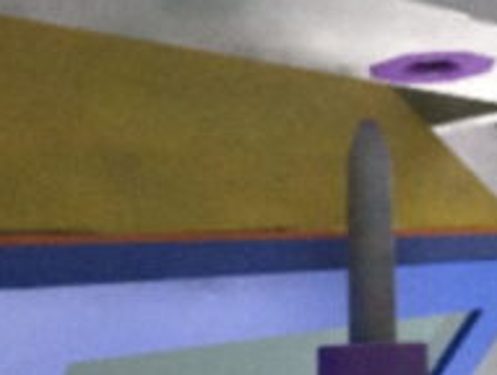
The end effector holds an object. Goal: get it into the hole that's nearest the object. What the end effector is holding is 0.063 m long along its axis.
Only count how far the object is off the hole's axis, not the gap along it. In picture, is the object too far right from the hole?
No
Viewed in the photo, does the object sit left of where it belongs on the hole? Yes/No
Yes
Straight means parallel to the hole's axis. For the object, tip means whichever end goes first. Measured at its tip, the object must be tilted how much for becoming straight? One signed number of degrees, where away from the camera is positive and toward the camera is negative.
-6°
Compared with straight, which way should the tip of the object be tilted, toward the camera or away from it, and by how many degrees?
Toward the camera, 6°
